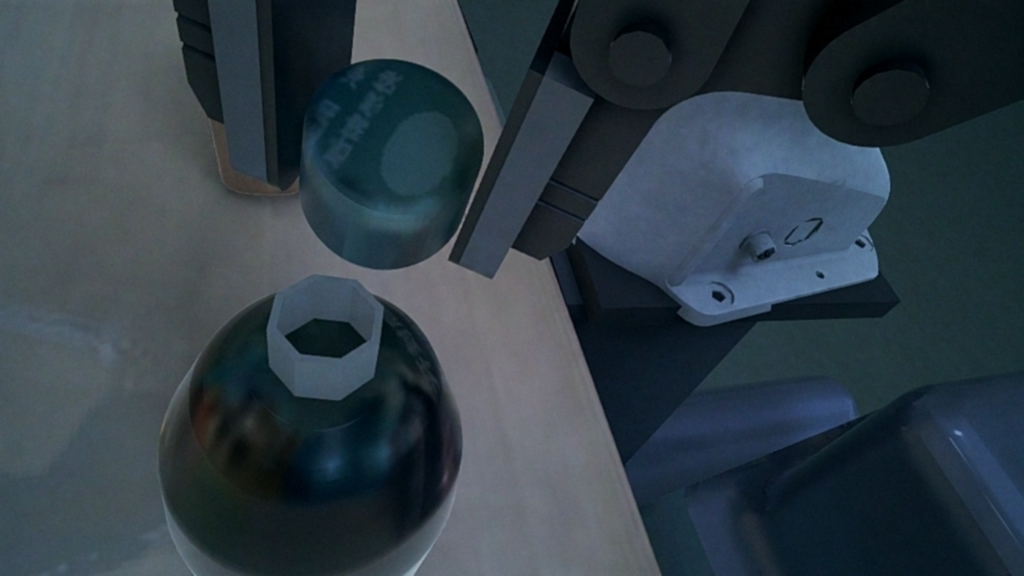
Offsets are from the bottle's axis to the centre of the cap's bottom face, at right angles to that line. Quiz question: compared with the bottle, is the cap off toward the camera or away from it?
Away from it
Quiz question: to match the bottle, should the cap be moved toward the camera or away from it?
Toward it
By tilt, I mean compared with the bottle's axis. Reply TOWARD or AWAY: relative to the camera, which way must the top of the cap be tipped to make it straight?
AWAY
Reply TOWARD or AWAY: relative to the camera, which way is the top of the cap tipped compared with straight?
TOWARD
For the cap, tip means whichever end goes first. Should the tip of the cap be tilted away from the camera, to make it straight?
No
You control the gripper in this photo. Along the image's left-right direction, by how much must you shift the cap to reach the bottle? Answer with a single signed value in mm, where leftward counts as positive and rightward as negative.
+7 mm
